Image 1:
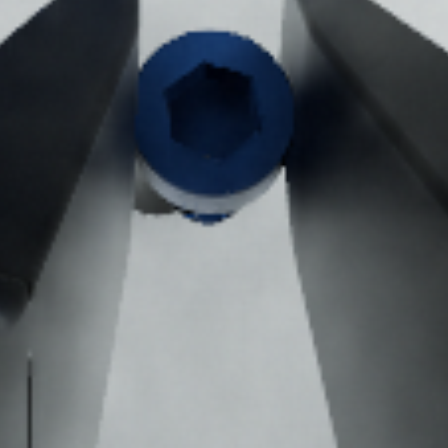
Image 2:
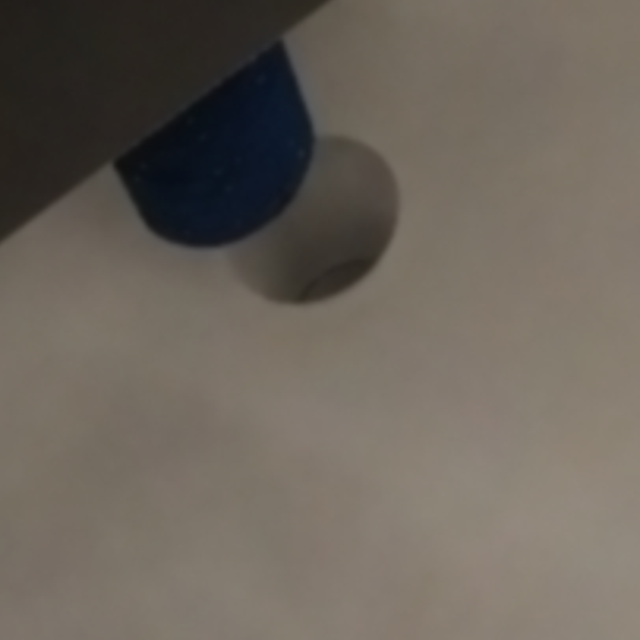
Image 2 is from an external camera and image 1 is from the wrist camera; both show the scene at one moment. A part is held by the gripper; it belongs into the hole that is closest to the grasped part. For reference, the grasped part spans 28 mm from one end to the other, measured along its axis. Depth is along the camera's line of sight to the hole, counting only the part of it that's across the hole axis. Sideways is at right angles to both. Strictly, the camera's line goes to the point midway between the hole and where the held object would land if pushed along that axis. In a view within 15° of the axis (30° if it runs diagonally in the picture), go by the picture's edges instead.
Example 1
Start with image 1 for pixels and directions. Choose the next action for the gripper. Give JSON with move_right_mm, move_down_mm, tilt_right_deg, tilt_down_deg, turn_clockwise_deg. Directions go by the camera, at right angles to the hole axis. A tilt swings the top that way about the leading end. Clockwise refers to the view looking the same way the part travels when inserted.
{"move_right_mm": -4.6, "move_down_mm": -3.2, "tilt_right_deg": 1, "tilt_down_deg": 2, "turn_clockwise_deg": 0}

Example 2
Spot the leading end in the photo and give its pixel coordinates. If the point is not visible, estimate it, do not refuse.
[206, 179]

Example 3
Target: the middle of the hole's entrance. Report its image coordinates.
[155, 171]

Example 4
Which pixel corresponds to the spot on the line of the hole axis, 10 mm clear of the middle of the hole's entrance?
[156, 155]

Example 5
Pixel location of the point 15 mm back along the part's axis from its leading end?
[209, 146]

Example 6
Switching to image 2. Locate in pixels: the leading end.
[221, 162]

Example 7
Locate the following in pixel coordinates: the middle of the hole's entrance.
[308, 218]

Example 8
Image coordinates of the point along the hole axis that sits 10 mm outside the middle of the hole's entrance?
[262, 115]

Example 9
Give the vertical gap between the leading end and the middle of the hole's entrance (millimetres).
16

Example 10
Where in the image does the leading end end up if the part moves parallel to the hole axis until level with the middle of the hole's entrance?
[303, 322]

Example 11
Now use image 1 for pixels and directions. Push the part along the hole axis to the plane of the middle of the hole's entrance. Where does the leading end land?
[199, 203]

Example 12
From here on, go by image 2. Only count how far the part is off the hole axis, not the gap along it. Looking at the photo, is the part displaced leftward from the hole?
Yes

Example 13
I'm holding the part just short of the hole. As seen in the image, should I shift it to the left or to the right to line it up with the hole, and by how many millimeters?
To the right, 2 mm
